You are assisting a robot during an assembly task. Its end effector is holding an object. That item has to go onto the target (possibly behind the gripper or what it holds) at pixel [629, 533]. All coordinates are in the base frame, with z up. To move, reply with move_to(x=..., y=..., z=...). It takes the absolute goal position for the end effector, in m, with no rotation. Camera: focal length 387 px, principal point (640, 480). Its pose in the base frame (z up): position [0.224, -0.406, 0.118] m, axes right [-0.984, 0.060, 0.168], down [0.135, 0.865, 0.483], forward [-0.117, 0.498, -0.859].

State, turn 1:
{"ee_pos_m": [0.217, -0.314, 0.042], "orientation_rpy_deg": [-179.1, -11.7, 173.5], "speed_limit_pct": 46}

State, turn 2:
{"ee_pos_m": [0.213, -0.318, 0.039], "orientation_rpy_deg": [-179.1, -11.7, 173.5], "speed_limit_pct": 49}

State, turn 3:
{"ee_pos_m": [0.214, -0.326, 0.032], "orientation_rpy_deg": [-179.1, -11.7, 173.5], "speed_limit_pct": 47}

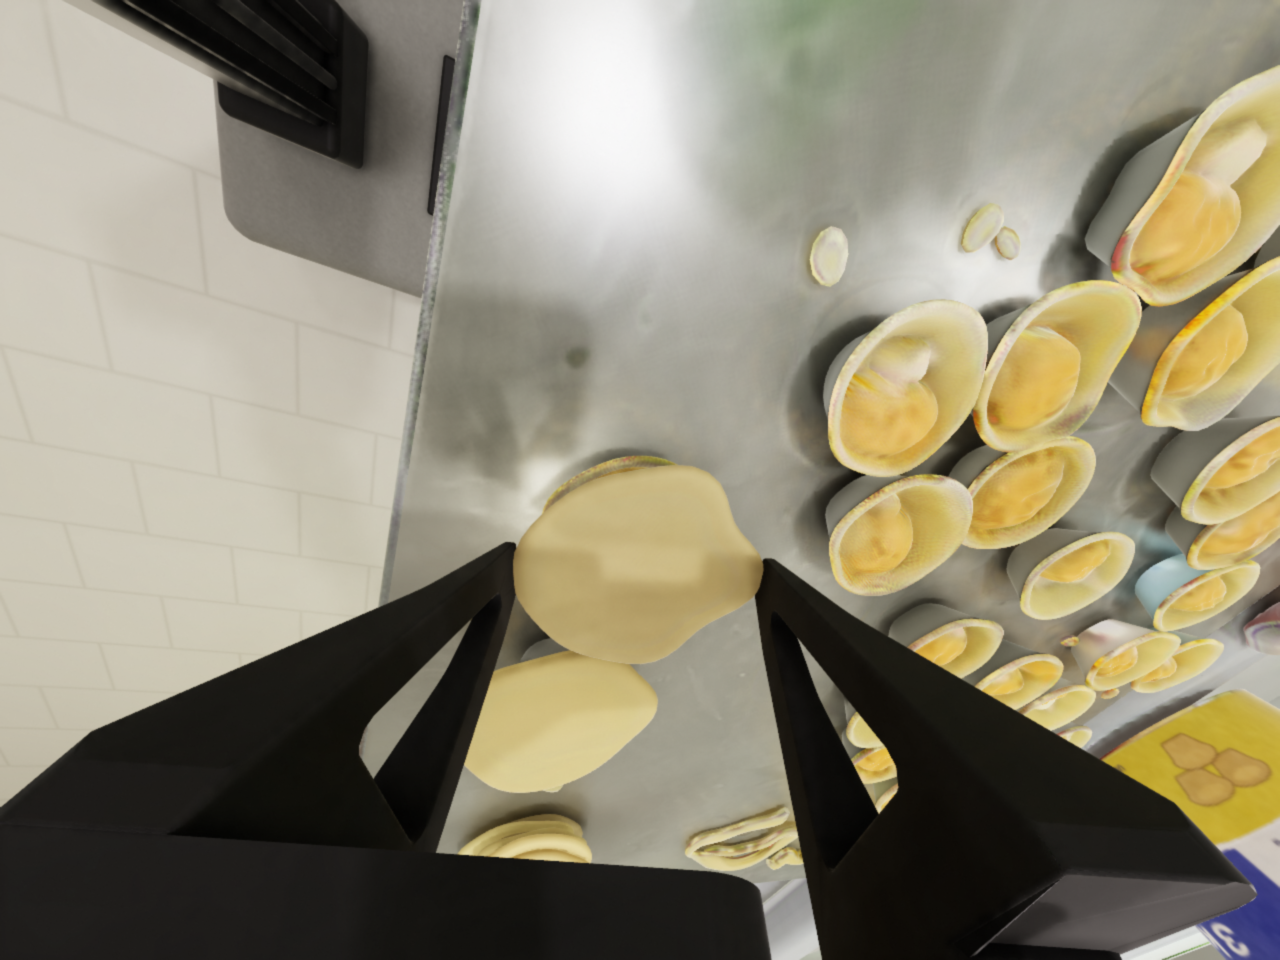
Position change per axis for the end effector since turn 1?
[-0.003, -0.012, -0.010]
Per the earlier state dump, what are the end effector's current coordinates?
[0.214, -0.326, 0.032]
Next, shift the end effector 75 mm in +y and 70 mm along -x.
move_to(x=0.144, y=-0.251, z=0.032)
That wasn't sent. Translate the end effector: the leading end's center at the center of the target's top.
move_to(x=0.217, y=-0.328, z=0.023)
